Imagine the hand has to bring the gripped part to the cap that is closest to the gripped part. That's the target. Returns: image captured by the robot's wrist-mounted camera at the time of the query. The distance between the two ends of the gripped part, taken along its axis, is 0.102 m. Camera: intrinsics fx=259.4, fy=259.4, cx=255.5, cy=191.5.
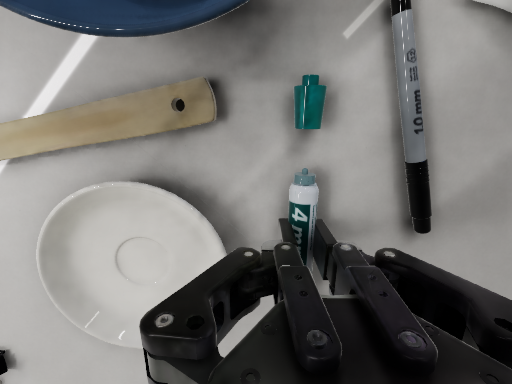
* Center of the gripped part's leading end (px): [305, 167]
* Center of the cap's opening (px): [307, 128]
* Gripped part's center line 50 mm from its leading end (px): [300, 244]
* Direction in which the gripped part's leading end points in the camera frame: [0.01, -0.96, -0.27]
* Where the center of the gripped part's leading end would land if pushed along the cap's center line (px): [307, 128]
